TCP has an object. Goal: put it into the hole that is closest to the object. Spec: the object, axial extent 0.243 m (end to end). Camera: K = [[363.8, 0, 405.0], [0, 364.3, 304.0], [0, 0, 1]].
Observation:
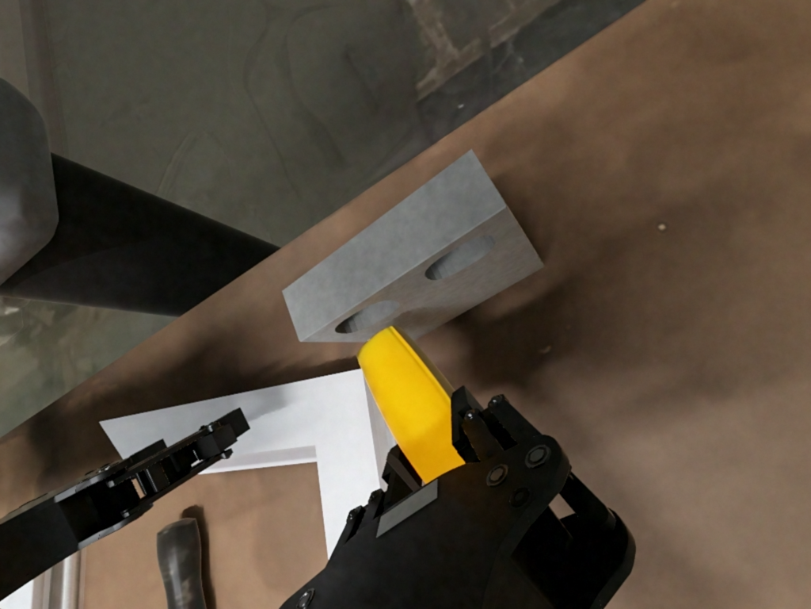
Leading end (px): (376, 338)
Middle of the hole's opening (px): (367, 317)
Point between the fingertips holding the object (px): (436, 432)
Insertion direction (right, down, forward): [-0.40, -0.87, 0.30]
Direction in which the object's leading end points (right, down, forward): [-0.53, -0.74, 0.41]
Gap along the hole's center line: 9.4 mm
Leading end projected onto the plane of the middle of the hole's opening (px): (368, 320)
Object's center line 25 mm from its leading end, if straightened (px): (396, 386)
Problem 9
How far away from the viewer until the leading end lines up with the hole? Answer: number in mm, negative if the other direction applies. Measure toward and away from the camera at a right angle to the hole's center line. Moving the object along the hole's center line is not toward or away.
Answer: -5.4
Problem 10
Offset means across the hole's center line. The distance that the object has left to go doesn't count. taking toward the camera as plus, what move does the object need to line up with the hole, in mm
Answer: +5.4 mm
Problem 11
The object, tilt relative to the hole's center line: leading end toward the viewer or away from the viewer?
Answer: Away
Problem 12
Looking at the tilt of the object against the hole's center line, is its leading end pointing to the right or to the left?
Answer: Left
